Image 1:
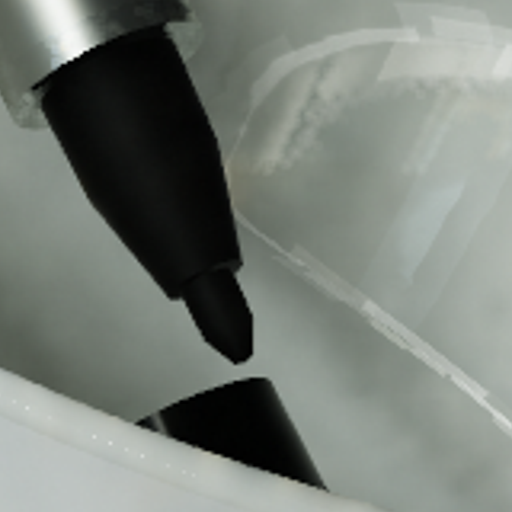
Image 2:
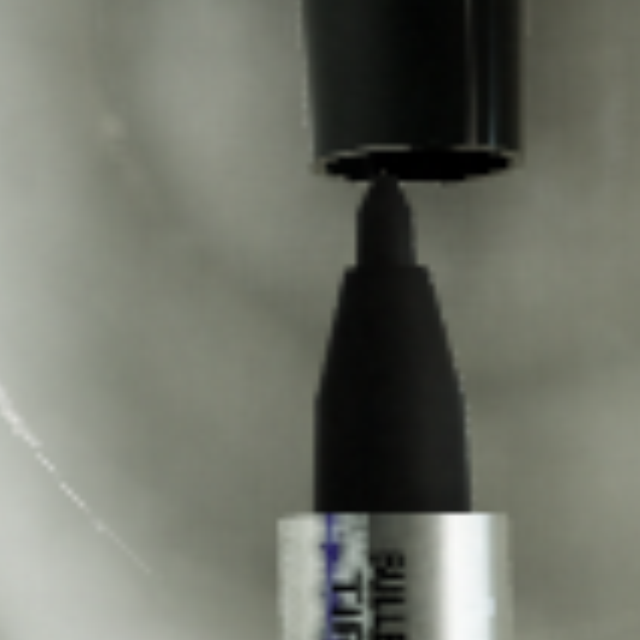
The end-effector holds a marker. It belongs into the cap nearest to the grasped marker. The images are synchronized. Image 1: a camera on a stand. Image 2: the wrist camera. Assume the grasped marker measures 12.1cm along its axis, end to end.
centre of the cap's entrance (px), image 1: (175,426)
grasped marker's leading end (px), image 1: (245,362)
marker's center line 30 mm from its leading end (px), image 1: (73,3)
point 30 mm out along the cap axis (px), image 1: (7,67)
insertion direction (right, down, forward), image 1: [0.42, 0.90, -0.15]
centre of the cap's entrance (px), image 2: (417,165)
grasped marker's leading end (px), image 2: (384,173)
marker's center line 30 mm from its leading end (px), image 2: (395,610)
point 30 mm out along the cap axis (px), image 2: (429,586)
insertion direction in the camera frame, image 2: [-0.02, -0.99, 0.15]
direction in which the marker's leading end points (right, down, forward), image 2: [-0.02, -0.99, 0.14]
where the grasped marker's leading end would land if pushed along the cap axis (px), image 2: (383,149)
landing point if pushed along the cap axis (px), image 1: (254,383)

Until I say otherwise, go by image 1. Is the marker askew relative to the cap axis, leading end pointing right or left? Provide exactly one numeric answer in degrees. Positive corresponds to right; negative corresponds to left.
0

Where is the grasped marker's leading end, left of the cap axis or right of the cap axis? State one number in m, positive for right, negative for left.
0.007

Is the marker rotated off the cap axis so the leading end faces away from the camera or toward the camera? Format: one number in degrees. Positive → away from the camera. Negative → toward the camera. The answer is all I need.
0

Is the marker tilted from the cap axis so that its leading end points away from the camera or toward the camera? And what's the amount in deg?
0°

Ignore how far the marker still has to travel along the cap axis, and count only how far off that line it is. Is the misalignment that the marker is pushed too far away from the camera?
No

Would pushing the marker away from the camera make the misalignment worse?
No
